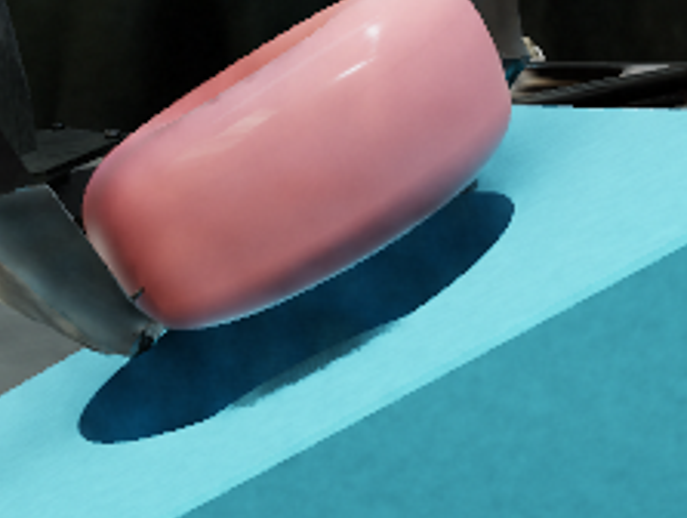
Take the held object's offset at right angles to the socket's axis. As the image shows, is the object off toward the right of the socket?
Yes

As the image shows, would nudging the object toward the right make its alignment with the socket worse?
Yes

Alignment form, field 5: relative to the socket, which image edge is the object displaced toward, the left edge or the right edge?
Right edge

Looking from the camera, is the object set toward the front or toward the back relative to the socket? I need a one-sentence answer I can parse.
It is set toward the back.

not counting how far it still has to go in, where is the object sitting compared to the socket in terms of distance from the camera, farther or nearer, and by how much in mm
farther, 16 mm
